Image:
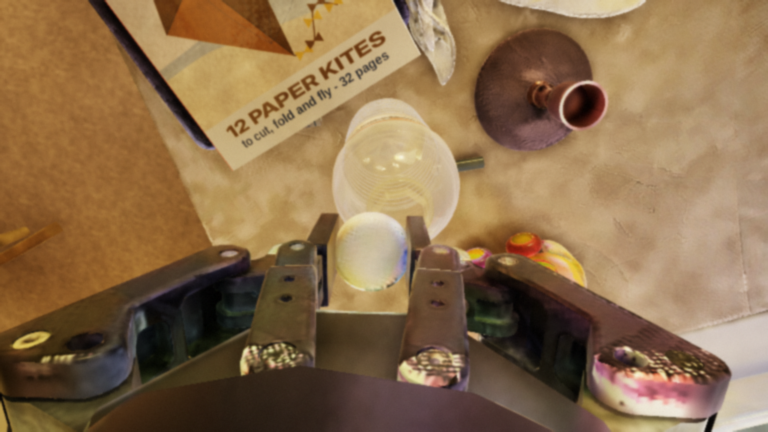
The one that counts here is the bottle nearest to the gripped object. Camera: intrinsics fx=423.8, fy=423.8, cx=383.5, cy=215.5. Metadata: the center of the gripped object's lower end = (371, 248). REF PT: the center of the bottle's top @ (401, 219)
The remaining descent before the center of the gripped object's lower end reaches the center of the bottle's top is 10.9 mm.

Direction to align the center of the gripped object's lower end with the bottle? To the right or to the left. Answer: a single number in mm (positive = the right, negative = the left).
13.0
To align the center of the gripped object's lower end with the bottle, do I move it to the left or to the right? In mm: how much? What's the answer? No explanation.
13.0 mm right
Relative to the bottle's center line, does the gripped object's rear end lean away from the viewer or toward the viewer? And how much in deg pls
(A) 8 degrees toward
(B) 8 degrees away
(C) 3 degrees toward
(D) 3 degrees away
A
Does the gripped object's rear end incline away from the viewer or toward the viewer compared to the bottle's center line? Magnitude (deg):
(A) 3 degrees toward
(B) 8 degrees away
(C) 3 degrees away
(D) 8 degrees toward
D
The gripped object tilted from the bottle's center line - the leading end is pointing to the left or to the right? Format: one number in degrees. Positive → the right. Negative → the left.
1
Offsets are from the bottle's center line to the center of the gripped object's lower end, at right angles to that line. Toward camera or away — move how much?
6.3 mm toward the camera.
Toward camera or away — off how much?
6.3 mm away from the camera.
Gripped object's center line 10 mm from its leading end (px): (371, 256)
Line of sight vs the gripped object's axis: 17 degrees
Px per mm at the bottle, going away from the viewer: 2.3
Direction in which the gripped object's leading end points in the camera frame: [0.00, -0.23, 0.97]
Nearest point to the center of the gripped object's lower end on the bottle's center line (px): (403, 230)
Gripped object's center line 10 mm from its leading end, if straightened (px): (372, 259)
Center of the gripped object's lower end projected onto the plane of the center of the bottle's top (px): (371, 236)
